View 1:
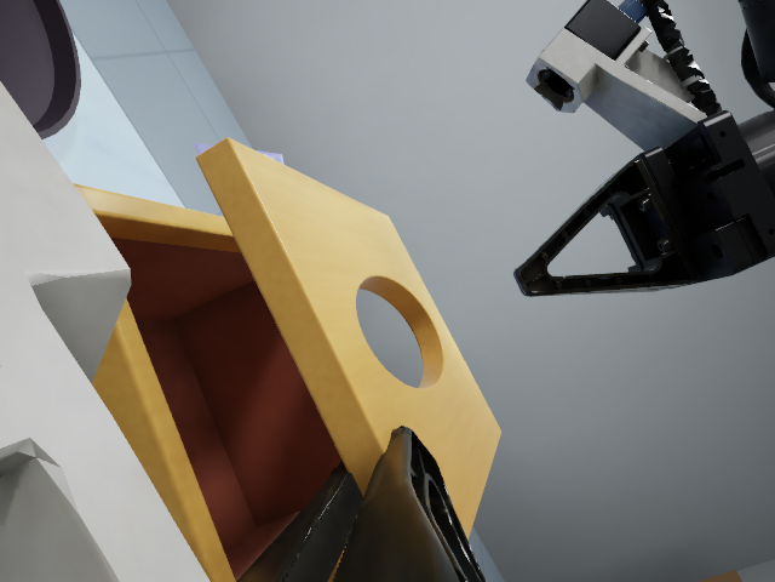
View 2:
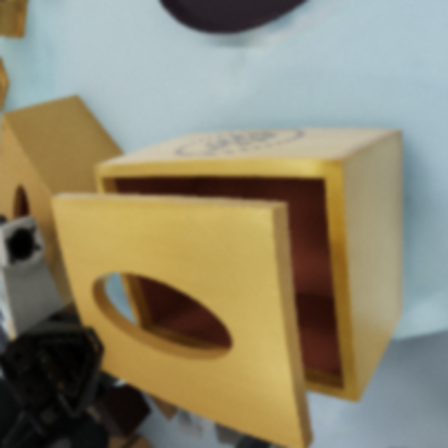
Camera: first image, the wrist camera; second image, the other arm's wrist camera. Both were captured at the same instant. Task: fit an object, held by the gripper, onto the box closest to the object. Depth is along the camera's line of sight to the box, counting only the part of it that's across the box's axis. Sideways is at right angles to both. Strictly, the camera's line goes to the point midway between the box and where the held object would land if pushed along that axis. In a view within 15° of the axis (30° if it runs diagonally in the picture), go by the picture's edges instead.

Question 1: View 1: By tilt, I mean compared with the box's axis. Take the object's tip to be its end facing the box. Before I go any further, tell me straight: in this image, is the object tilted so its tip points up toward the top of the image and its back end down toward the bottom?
No
